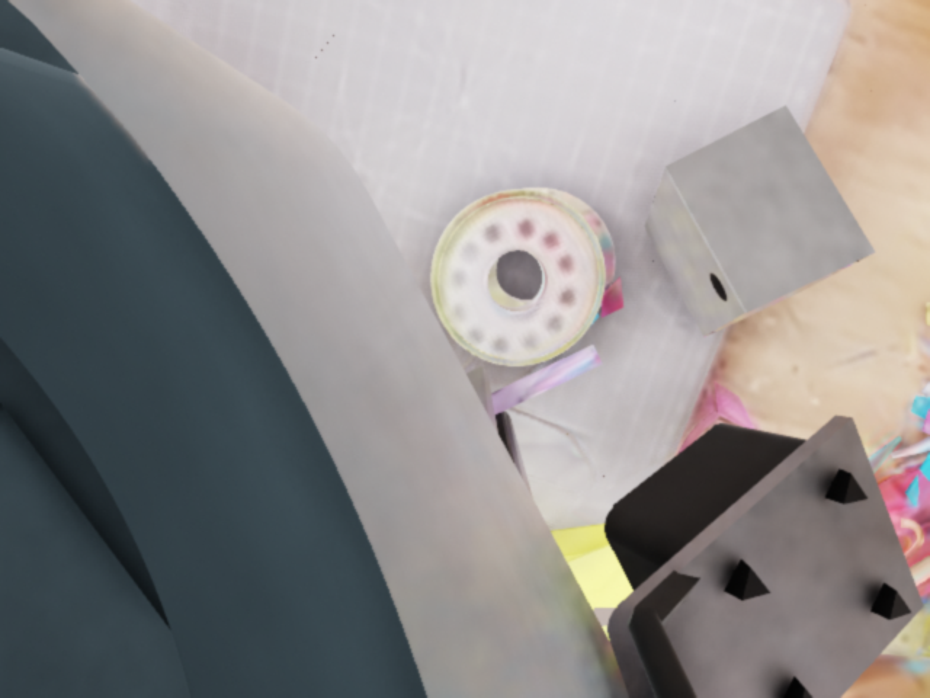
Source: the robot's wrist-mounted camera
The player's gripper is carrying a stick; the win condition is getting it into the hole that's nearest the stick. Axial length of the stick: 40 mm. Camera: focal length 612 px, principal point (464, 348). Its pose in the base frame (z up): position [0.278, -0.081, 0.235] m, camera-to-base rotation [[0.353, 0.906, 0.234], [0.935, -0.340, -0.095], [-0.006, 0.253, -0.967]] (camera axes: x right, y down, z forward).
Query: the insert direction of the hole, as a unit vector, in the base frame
[-0.11, 0.99, 0.00]
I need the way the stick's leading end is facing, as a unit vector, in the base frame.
[-0.11, 0.99, 0.01]
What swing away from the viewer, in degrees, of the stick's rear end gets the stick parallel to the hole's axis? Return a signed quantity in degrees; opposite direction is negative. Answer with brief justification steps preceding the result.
If it were straight, the stick would be seen about 86° from end-on
It's seen about 87° from end-on
Its rear end leans 87 - 86 = 1° away from the viewer, so its leading end points toward the viewer
Answer: -1
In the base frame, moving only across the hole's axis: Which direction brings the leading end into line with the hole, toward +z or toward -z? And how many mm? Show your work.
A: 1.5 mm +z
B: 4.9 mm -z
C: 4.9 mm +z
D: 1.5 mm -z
Move toward the bottom of the picture ≈ -2.3 mm, along [0.94, 0.10, 0.32]
Move away from the viewer ≈ 4.4 mm, along [0.31, 0.03, -0.95]
z: -2.3 × 0.32 + 4.4 × -0.95 = -4.9 mm
Answer: B
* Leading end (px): (598, 354)
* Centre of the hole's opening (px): (718, 287)
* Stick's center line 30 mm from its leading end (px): (497, 401)
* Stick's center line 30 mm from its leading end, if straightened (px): (497, 402)
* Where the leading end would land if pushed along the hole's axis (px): (726, 292)
